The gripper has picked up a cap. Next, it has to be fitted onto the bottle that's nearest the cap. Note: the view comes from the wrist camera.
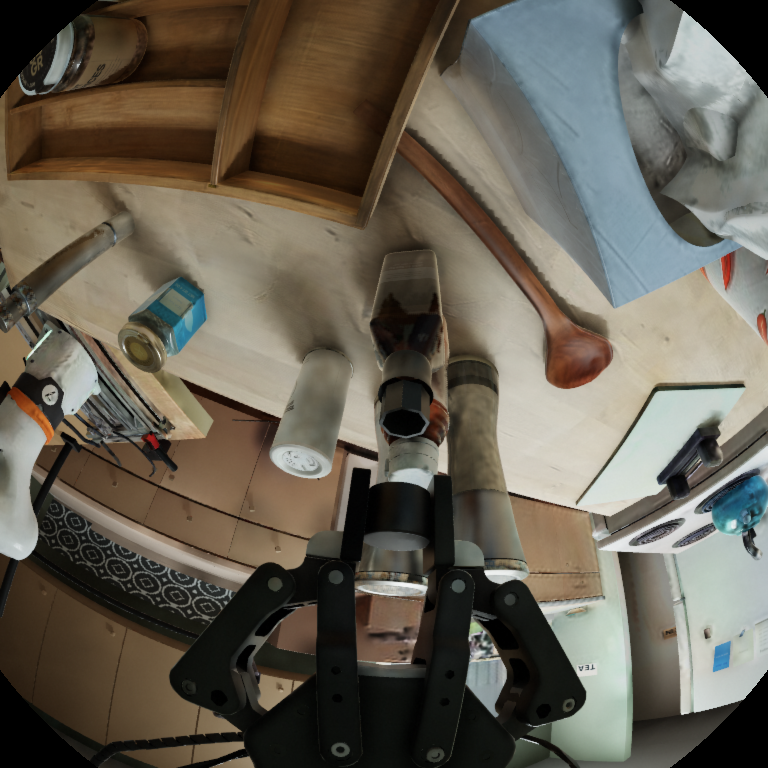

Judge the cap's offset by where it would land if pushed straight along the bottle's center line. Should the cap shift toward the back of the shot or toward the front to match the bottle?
Toward the front
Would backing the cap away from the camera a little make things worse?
Yes
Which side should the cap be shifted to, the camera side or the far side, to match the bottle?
The camera side, 12 mm.
